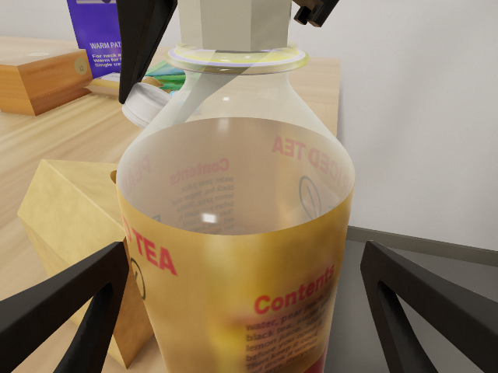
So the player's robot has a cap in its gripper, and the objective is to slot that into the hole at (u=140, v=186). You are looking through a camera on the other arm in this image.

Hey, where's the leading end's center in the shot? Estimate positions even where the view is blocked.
[147, 119]

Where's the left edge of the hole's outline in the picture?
[110, 172]

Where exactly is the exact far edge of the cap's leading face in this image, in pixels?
[152, 111]

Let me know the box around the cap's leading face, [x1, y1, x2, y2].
[121, 104, 171, 134]

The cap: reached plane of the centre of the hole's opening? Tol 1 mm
no

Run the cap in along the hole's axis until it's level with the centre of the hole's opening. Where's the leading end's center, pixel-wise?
[124, 164]

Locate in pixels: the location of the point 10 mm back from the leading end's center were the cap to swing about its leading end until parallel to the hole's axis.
[155, 104]

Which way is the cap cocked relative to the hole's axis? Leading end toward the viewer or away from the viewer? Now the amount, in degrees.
away, 13°

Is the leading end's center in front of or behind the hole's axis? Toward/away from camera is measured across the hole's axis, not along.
behind
